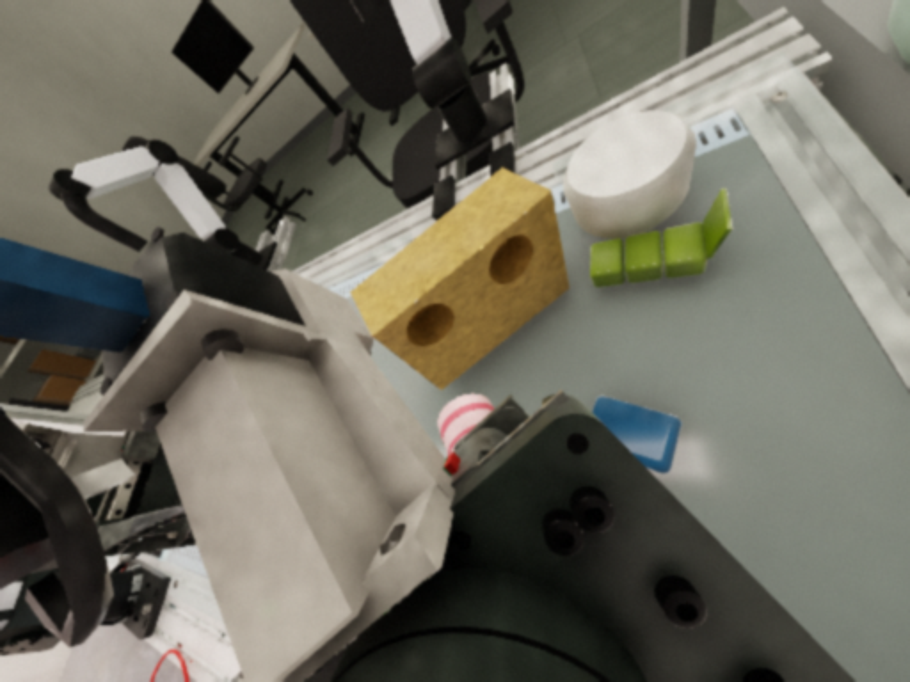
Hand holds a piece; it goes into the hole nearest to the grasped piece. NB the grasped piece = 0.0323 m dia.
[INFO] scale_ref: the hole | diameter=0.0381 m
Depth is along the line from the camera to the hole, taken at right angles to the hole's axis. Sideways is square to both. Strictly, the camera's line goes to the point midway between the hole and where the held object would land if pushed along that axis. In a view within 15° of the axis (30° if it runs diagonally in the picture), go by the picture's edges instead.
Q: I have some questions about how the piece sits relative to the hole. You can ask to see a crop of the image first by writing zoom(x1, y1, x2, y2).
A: zoom(300, 260, 500, 460)
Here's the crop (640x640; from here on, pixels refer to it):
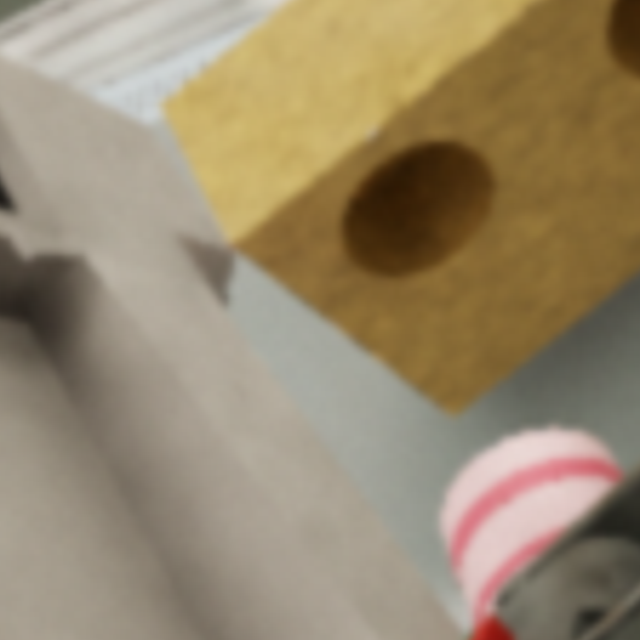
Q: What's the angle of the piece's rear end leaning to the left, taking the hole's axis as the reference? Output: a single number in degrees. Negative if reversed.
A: +5
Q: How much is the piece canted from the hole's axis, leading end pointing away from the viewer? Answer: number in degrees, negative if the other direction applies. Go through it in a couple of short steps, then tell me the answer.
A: If it were straight, the piece would be seen about 63° from end-on
It's seen about 50° from end-on
Its rear end leans 63 - 50 = 13° toward the viewer, so its leading end points away from the viewer
So: +13
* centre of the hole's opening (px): (420, 211)
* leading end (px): (526, 492)
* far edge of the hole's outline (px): (449, 258)
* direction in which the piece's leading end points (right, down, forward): [-0.31, -0.52, 0.79]
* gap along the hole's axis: 75.0 mm
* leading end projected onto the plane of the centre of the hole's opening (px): (359, 234)
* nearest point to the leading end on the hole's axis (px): (599, 457)
